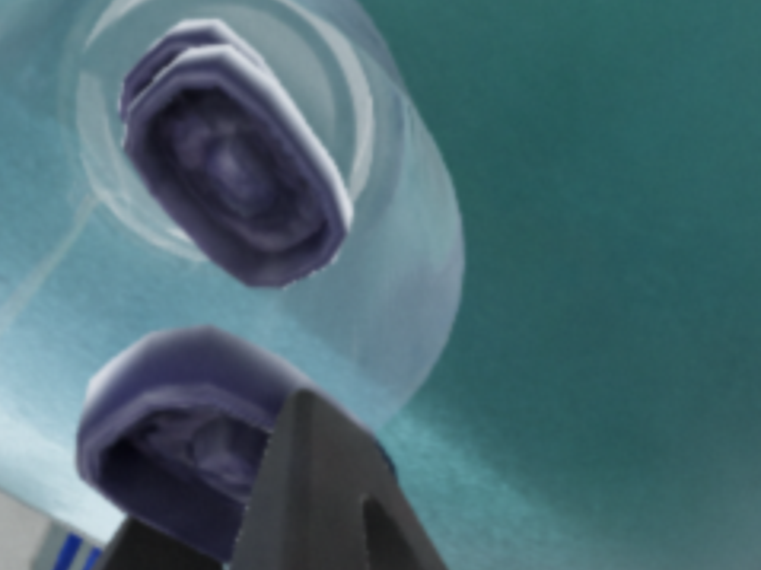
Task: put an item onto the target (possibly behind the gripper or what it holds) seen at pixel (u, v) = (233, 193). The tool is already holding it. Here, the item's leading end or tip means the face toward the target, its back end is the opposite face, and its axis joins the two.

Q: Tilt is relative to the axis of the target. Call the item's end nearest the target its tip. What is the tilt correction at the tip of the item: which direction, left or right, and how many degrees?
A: Right, 11°
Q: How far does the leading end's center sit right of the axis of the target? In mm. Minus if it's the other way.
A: +16.1
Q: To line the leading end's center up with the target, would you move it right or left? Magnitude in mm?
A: Left, 16.1 mm
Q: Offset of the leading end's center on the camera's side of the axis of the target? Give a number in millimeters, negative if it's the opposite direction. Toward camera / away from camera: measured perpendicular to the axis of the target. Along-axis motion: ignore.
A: -9.7
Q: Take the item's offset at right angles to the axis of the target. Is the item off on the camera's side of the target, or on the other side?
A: the other side
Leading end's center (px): (246,430)
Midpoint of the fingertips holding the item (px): (245,465)
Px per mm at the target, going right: 5.1
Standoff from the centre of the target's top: 47.0 mm
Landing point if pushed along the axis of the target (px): (294,259)
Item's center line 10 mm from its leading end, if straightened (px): (231,484)
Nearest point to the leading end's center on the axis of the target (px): (159,354)
